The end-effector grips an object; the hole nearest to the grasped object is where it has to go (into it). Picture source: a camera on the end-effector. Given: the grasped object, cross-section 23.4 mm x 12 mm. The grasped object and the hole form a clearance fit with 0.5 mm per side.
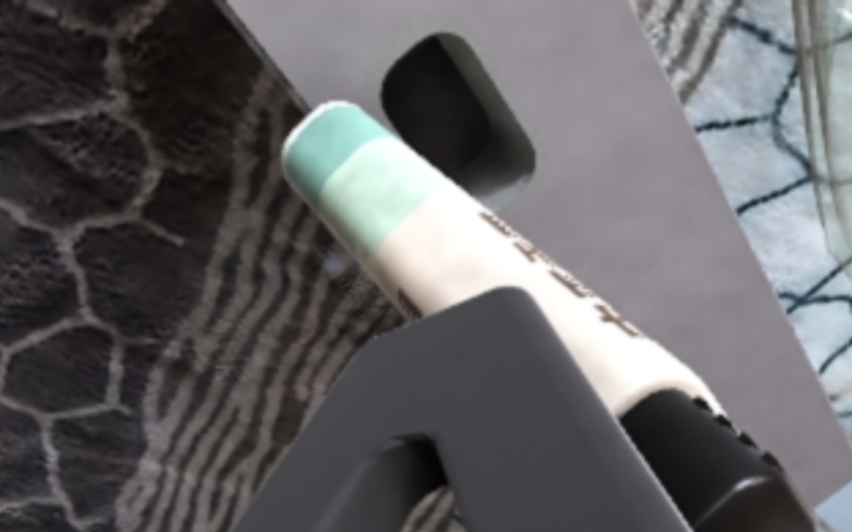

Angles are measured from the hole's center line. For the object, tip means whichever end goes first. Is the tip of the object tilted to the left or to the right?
The tip is tilted to the left.

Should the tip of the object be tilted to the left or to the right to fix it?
The tip should be tilted to the right.

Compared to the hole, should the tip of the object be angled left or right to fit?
Right.

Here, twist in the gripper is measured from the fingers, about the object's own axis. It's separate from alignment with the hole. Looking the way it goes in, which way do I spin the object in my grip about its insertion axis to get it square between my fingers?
Clockwise

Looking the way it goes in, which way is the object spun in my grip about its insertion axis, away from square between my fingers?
Counterclockwise

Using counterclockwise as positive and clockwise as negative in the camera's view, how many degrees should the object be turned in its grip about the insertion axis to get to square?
-3°

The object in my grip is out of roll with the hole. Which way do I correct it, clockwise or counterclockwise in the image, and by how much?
Clockwise, by 3°.

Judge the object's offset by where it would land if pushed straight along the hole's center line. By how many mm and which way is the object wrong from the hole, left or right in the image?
13.6 mm left

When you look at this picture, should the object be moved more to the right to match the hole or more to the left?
right

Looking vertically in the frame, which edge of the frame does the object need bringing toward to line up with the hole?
The top edge

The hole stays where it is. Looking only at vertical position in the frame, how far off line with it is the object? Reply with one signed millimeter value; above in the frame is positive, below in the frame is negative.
-5.4 mm
